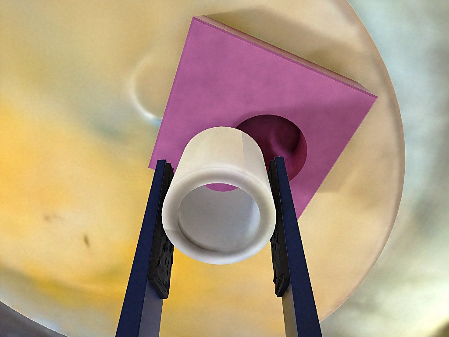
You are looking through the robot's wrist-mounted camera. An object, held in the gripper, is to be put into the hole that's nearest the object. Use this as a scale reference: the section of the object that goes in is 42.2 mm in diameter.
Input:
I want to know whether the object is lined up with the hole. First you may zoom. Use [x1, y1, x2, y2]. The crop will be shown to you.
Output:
[80, 60, 350, 330]
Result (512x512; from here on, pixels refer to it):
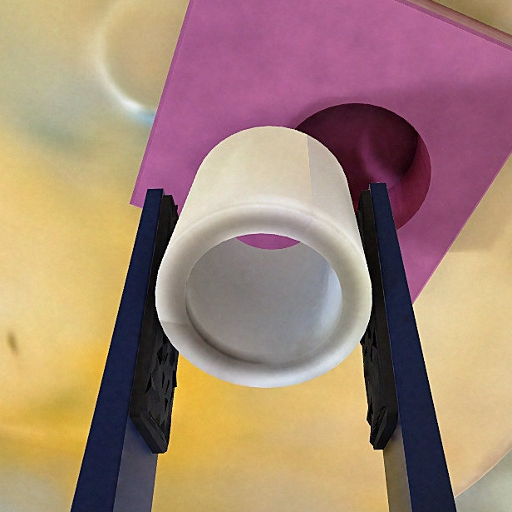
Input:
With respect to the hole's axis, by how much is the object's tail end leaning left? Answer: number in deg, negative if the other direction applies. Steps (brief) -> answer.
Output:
Leading end at x=270, y=200
30 mm back along its center line: x=266, y=257
If it were straight, that would be at x=258, y=262
The difference has a component of 8.6 px right
At about 4.48 px/mm, that's 8.6 / 4.48 = 1.9 mm
Its tail end leans asin(1.9 / 30) = 4° that way, so its leading end points left
Final answer: -4
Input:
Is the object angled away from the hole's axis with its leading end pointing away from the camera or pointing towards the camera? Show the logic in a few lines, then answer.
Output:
If it were straight, the object would be seen about 28° from end-on
It's seen about 25° from end-on
Its tail end leans 28 - 25 = 3° towards the camera, so its leading end points away from the camera
Final answer: Away
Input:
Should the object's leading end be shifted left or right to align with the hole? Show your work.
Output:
Leading end at x=270, y=200, hole at x=352, y=177
Gap along the axis ≈ 20.4 mm
Pushed straight in, it lands at x=277, y=169
Its miss has a component of 75.7 px left
Scale that way ≈ 3.33 px/mm
Offset = 75.7 / 3.33 = 22.7 mm
Final answer: Right
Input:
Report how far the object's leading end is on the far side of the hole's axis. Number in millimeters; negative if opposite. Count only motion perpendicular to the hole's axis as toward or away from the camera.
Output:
-1.3
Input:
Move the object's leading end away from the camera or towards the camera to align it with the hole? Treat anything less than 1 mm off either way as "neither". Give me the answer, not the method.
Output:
Away
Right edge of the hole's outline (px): x=430, y=181
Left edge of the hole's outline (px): x=276, y=172
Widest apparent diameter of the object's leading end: 156 px
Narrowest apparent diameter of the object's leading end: 141 px
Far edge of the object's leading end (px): x=269, y=267
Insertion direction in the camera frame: [0.09, -0.47, 0.88]
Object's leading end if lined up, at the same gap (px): x=355, y=209
